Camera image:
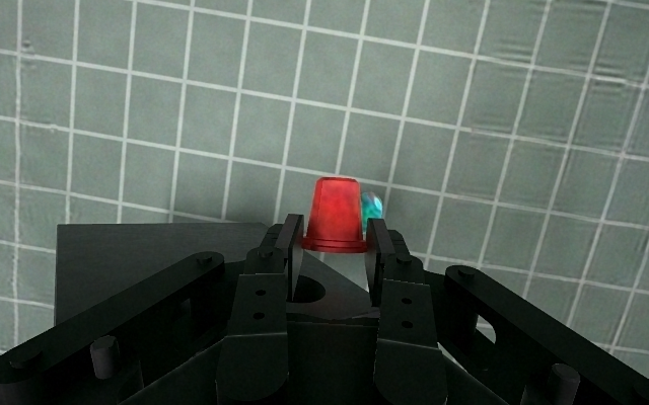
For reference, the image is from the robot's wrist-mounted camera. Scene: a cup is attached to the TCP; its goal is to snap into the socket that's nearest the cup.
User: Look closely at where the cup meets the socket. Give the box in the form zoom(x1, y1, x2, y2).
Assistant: zoom(250, 150, 470, 370)
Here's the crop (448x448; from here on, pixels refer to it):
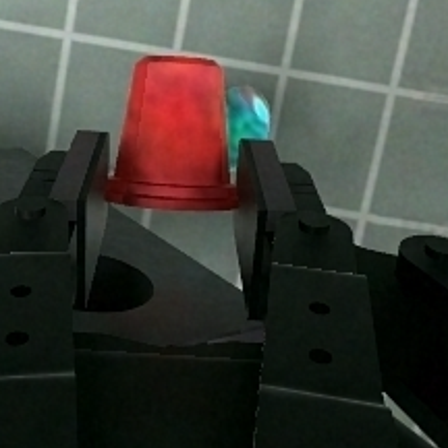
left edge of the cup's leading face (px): (102,197)
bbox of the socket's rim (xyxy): [16, 251, 153, 312]
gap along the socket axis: 21 mm
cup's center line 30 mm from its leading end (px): (178,66)
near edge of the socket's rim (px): (77,310)
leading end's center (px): (170,201)
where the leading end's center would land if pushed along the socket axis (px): (154,291)
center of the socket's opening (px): (86,279)
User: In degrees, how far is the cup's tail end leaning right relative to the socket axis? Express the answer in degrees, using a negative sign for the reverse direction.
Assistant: -6
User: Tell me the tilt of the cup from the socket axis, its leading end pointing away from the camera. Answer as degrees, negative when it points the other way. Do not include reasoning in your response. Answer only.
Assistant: -11
